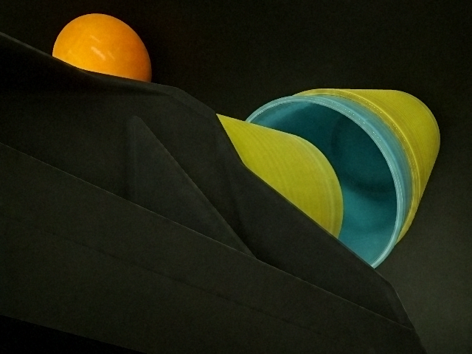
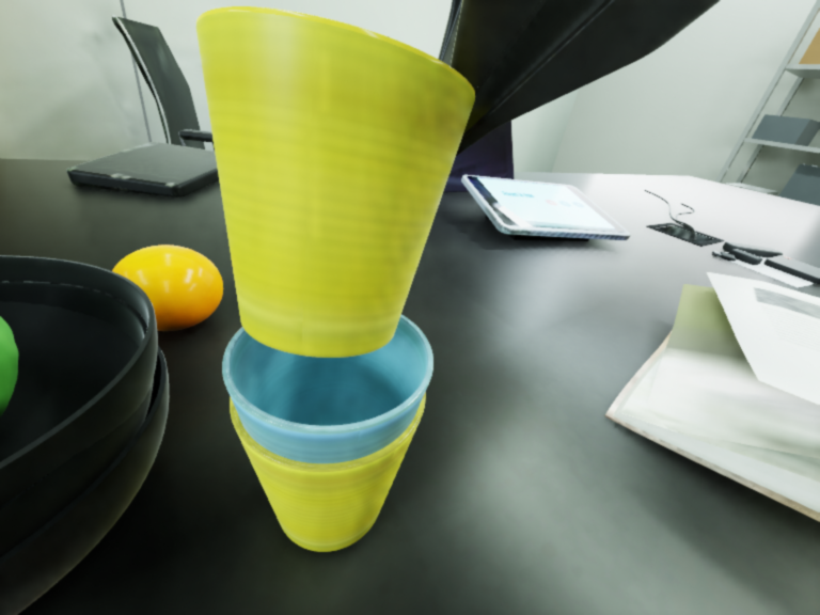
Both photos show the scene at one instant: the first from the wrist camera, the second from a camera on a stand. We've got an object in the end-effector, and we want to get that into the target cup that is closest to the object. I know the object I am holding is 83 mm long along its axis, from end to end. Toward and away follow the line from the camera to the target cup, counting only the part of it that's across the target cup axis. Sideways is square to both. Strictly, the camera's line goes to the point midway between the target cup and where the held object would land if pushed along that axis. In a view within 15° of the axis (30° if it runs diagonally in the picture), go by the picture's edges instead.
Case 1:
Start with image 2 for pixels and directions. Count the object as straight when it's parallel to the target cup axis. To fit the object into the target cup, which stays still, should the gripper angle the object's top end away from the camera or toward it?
Angle the top end 12 degrees toward the camera.

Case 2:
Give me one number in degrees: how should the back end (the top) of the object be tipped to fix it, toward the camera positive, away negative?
+12°

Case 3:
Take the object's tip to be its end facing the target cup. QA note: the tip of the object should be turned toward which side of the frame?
Right

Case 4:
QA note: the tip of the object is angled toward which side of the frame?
Left

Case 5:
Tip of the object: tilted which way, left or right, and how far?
5° to the left

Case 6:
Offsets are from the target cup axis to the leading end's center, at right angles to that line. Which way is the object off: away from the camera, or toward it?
away

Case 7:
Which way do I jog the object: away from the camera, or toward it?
toward

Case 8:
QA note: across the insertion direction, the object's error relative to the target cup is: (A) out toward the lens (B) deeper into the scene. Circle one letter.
B

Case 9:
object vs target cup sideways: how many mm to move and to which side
5.0 mm, right
